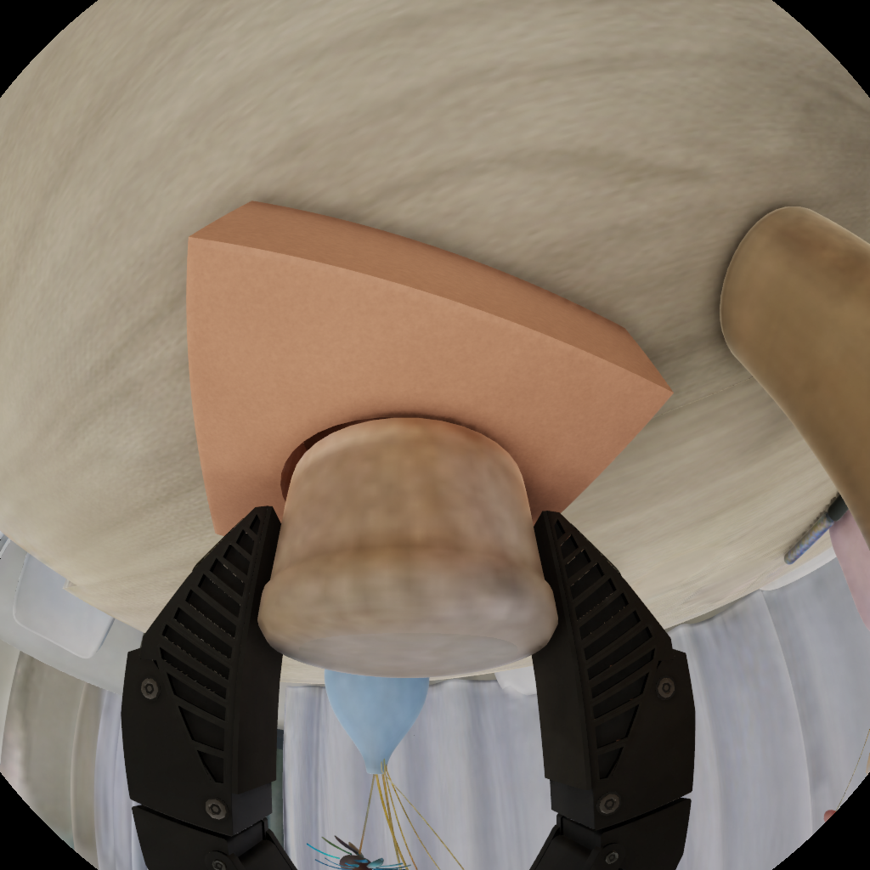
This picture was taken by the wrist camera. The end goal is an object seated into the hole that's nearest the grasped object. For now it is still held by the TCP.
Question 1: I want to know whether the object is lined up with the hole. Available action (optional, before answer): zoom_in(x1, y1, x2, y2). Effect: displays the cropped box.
zoom_in(110, 290, 580, 760)
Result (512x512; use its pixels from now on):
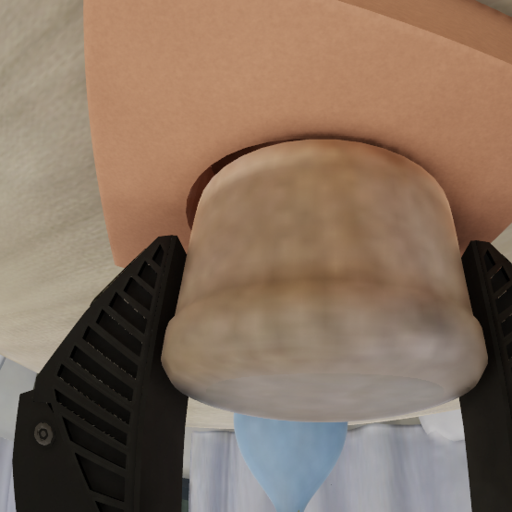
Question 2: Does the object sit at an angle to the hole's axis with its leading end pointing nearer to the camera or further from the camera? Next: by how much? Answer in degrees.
1° further
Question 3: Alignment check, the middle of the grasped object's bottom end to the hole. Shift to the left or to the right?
Left
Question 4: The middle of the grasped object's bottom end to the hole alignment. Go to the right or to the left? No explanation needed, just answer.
Left
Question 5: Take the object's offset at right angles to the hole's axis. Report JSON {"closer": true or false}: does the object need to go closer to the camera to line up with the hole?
{"closer": false}
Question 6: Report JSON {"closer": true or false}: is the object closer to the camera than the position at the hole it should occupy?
{"closer": true}
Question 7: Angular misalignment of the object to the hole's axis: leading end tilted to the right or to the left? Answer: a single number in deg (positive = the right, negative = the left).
0
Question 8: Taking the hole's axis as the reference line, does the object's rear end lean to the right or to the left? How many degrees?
0°
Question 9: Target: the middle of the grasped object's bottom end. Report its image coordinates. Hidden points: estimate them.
(323, 231)
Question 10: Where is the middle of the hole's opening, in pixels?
(311, 232)
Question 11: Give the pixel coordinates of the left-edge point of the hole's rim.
(189, 226)
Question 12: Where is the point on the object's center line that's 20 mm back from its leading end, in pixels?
(323, 301)
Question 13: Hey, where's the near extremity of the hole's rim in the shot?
(312, 138)
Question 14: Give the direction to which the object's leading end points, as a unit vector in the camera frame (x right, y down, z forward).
[-0.04, -0.70, 0.72]
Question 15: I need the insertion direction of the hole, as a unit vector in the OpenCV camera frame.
[-0.04, -0.71, 0.70]
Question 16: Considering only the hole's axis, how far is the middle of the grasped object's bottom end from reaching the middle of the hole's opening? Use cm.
0.2 cm
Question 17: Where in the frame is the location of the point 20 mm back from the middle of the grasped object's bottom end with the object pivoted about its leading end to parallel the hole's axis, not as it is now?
(323, 302)
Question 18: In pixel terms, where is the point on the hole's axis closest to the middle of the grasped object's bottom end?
(311, 239)
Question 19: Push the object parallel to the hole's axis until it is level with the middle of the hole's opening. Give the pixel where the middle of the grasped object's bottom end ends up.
(323, 224)
